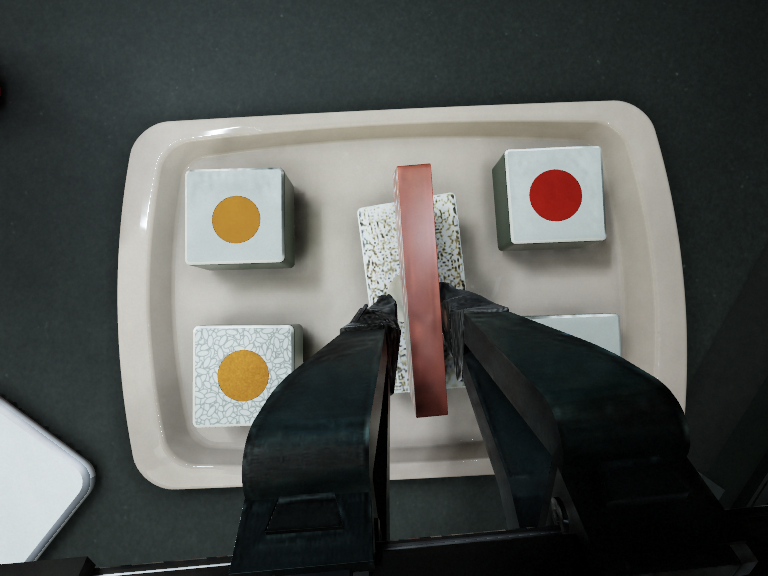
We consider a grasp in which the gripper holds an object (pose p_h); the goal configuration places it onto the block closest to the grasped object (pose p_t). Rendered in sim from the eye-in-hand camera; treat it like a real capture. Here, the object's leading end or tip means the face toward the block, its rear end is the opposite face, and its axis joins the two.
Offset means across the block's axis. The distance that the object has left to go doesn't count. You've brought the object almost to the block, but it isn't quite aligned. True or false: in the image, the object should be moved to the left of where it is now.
False
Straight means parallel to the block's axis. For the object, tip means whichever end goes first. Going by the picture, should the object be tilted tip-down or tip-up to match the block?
tip-down
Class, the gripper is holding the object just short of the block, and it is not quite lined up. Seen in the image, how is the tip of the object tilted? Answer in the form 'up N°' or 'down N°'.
up 11°
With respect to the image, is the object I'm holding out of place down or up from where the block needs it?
up
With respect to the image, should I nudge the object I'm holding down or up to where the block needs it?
down
